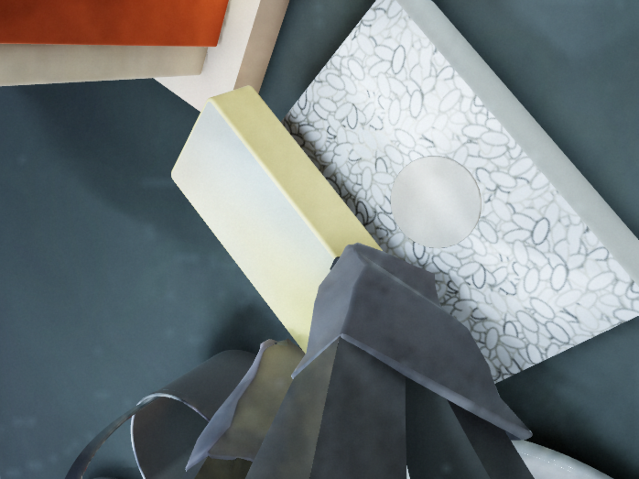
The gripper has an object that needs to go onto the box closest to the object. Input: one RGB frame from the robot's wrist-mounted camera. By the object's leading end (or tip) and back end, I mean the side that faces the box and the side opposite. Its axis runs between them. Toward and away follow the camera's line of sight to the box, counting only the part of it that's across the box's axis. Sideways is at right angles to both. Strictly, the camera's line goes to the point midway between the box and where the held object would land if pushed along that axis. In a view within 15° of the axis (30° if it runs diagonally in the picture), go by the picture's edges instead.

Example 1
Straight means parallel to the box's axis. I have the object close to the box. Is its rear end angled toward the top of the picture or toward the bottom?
Bottom
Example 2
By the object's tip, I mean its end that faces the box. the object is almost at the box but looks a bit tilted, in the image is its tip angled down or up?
its tip is angled up.
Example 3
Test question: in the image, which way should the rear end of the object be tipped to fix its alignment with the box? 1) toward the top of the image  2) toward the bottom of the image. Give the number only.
1
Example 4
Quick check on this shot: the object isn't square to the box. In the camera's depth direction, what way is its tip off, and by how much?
Toward the camera, 10°
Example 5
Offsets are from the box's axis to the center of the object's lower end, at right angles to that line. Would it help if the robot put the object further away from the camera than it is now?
No
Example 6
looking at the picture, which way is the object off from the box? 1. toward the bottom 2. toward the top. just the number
1
